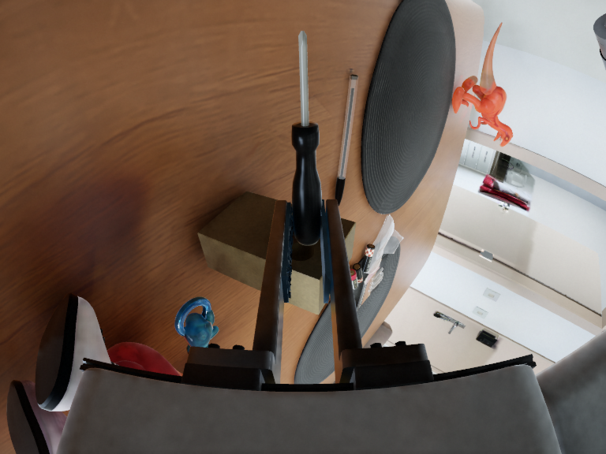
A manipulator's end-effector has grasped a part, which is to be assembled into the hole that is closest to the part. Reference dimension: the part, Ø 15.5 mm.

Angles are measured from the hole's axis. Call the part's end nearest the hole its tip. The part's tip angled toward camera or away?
toward
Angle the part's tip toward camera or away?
away
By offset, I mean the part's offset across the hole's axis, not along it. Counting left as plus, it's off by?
-4.2 mm
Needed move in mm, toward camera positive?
-2.2 mm
